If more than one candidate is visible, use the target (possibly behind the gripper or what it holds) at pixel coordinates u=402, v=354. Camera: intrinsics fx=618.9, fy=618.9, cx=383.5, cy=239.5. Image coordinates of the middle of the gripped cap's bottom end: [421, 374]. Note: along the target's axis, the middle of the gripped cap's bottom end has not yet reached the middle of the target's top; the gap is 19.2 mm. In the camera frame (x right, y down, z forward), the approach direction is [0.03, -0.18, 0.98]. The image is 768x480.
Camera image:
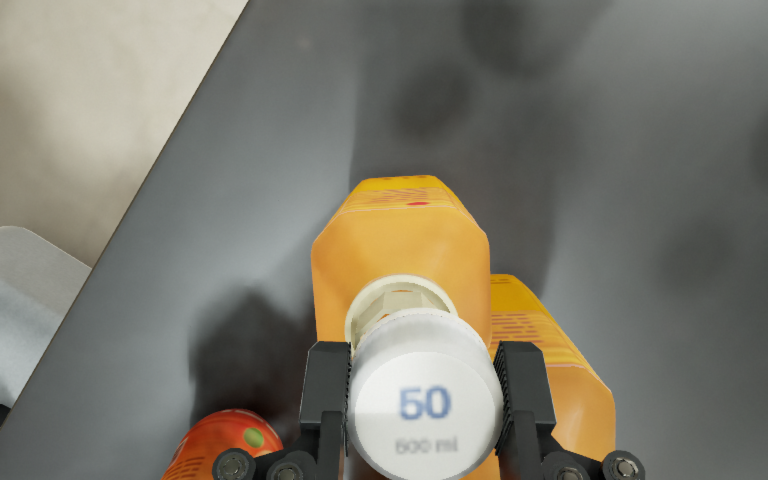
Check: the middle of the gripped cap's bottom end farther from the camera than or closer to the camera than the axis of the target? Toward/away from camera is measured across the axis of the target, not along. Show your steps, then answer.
Leading end at [421, 374], target at [402, 354]
Gap along the axis ≈ 19.2 mm
Pushed straight on, it lands at [418, 345]
Its miss has a component of 8.1 px closer to the camera
Scale that way ≈ 3.66 px/mm
Offset = 8.1 / 3.66 = 2.2 mm
=> Closer
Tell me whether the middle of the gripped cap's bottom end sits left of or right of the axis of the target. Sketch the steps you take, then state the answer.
Leading end at [421, 374], target at [402, 354]
Gap along the axis ≈ 19.2 mm
Pushed straight on, it lands at [418, 345]
Its miss has a component of 16.6 px right
Scale that way ≈ 3.85 px/mm
Offset = 16.6 / 3.85 = 4.3 mm
=> Right
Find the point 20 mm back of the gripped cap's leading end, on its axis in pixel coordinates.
[424, 416]
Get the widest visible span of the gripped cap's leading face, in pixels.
141 px
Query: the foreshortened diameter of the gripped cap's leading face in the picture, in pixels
132 px
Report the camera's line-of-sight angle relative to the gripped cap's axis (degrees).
24 deg
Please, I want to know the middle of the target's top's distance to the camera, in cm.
16.4 cm
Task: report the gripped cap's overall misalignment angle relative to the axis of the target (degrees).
1 deg
